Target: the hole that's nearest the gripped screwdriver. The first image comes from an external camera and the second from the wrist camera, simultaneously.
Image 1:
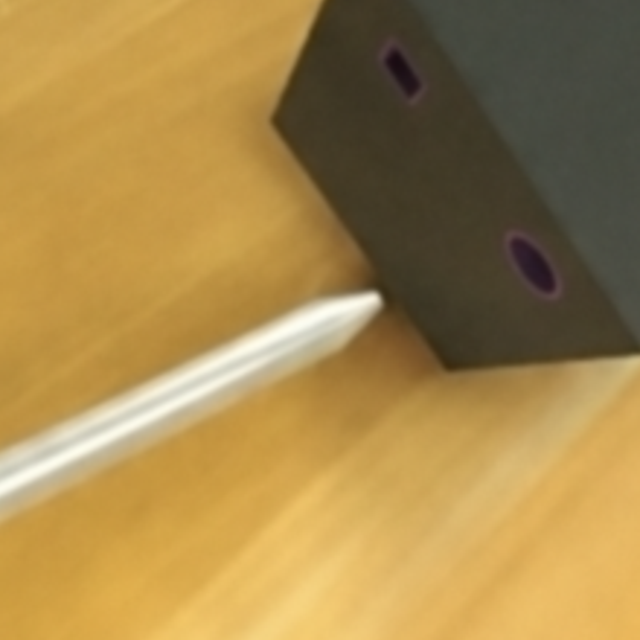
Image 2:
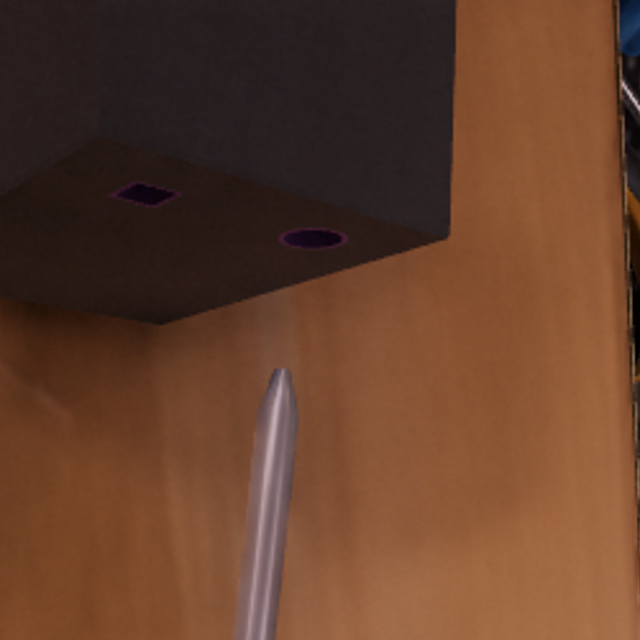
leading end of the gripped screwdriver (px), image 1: [378, 299]
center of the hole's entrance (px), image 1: [532, 265]
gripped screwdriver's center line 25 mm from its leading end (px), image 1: [71, 451]
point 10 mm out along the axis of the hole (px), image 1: [448, 329]
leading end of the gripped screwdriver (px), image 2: [282, 370]
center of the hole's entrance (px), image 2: [312, 239]
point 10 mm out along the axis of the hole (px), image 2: [312, 338]
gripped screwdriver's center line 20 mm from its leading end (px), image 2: [261, 565]
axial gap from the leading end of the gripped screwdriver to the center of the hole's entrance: 14.1 mm
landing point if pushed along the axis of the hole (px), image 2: [282, 223]
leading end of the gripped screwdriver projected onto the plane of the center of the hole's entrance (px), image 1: [505, 208]
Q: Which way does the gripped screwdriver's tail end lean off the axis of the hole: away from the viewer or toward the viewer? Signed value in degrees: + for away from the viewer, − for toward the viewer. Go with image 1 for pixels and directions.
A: -2
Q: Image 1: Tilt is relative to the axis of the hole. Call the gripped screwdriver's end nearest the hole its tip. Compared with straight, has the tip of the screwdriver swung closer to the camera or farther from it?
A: farther
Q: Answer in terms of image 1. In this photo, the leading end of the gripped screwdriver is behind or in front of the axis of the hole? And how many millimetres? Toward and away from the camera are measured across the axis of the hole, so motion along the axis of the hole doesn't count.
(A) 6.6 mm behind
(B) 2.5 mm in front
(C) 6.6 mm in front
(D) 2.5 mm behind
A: B
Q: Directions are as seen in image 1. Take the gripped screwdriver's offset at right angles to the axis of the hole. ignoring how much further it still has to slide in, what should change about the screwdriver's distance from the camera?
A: make it farther
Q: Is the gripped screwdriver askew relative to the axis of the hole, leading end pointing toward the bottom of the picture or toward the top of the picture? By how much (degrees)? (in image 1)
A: down, 9 degrees
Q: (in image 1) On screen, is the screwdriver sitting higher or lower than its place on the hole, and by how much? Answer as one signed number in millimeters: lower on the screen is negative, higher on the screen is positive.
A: +5.6 mm
